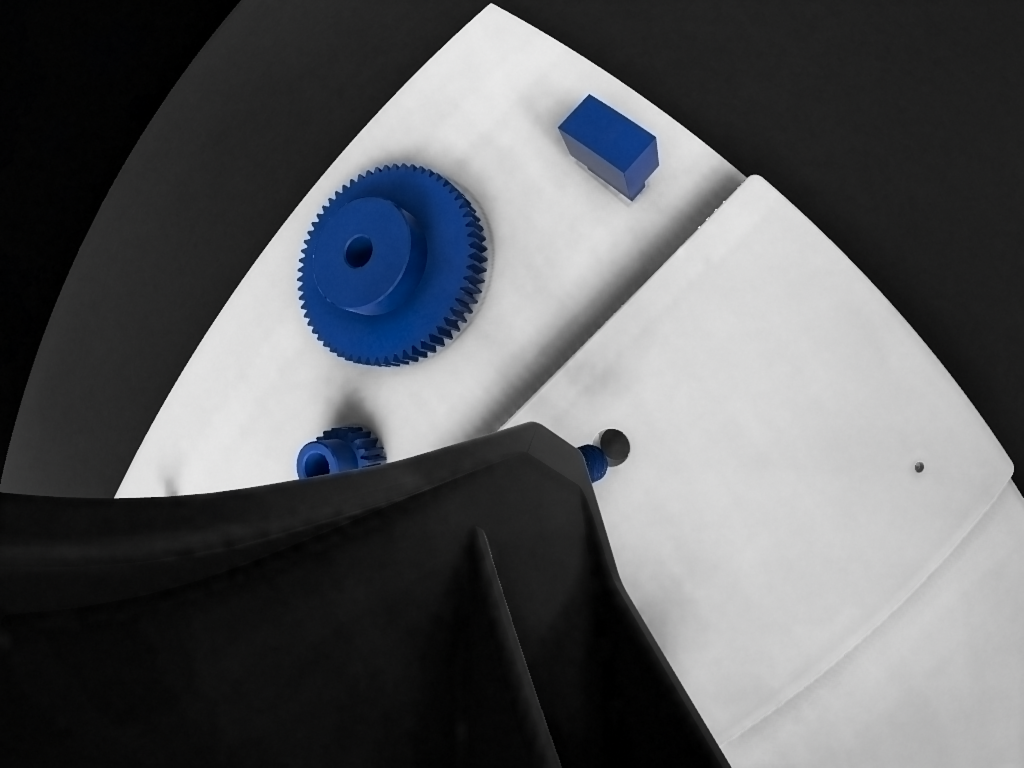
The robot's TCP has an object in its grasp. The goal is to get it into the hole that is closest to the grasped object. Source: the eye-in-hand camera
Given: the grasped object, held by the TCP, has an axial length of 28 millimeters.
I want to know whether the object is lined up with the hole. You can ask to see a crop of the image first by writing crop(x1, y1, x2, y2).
crop(540, 410, 640, 510)
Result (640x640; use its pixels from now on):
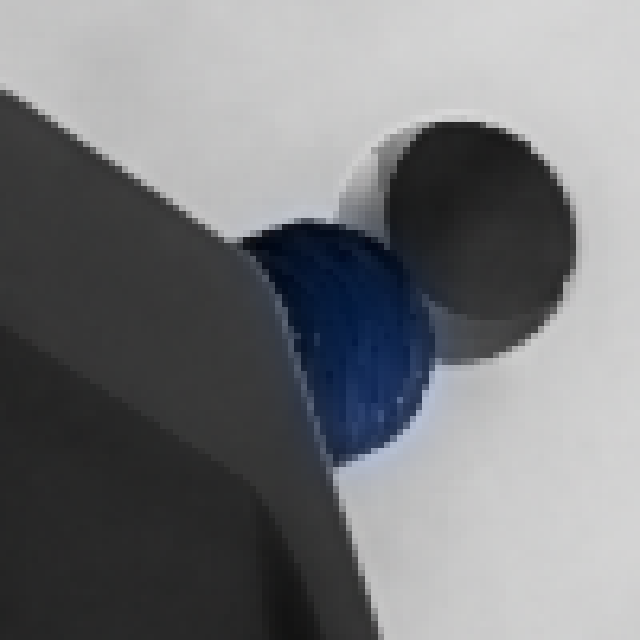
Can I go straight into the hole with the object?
Not yet. Swing the object's tail end 13° right and 3° up in the image, pivoting on its leading end. Move the object 2.7 mm right and 2.1 mm up in the image. Then push it straight in.
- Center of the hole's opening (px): [453, 240]
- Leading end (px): [320, 340]
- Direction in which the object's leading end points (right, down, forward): [0.51, -0.02, 0.86]
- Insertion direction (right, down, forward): [0.30, 0.03, 0.95]
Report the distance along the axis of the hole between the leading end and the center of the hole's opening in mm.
Unclear when looking along the axis: roughly 10 to 24 mm. A side view would settle it.
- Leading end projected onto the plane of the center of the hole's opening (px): [382, 295]
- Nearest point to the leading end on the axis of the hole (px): [401, 278]
